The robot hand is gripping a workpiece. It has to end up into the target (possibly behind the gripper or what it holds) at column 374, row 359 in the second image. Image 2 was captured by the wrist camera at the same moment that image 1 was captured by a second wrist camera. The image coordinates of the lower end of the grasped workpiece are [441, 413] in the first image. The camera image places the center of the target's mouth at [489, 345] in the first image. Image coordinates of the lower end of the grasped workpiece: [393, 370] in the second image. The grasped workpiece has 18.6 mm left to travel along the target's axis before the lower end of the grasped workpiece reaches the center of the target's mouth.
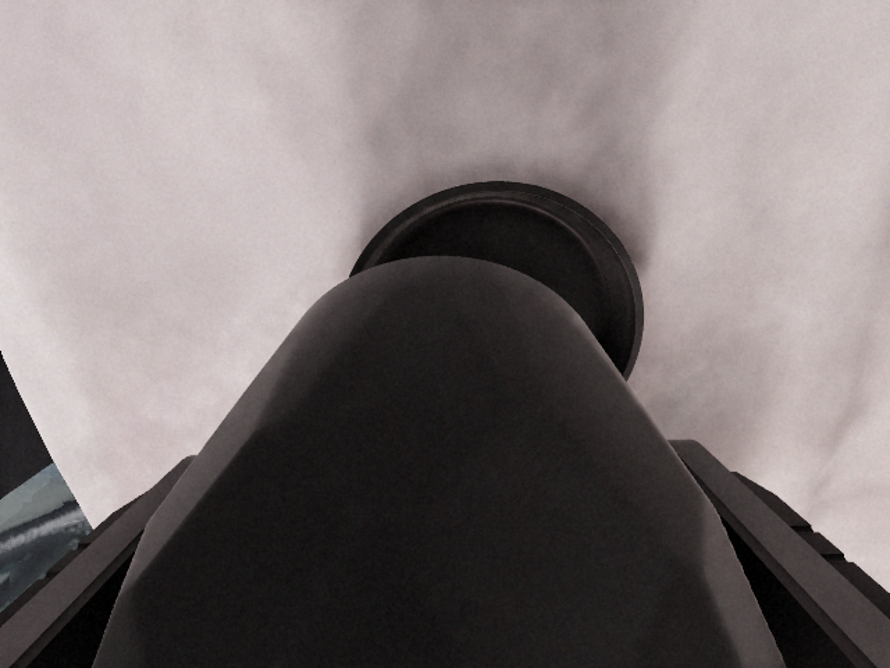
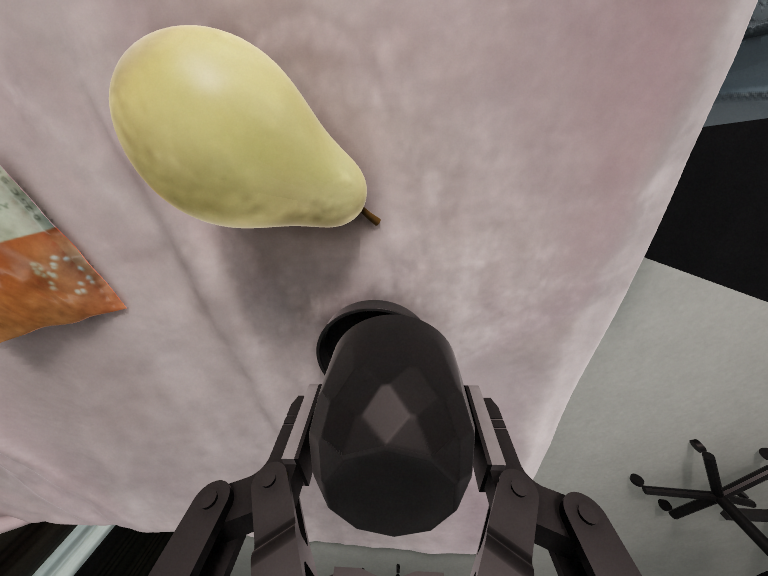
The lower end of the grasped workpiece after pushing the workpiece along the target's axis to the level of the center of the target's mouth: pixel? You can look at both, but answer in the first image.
[442, 375]
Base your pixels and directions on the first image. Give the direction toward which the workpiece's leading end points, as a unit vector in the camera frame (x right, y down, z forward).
[0.01, -0.47, 0.88]
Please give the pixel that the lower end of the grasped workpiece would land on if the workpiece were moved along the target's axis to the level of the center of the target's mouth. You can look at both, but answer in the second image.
[393, 349]
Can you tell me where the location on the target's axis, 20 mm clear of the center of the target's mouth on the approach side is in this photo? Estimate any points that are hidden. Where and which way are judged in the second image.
[372, 381]
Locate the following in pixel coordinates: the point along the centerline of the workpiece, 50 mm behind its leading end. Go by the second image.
[391, 449]
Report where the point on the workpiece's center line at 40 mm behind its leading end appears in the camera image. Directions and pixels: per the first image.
[437, 610]
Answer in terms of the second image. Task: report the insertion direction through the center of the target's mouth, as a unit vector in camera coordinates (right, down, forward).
[0.06, -0.44, 0.90]
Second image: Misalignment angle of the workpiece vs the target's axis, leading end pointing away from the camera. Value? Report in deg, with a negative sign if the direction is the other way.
6
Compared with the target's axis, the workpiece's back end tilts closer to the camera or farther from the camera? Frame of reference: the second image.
closer
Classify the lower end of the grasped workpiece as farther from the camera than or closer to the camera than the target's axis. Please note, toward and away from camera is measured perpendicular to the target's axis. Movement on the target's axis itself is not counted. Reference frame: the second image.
closer
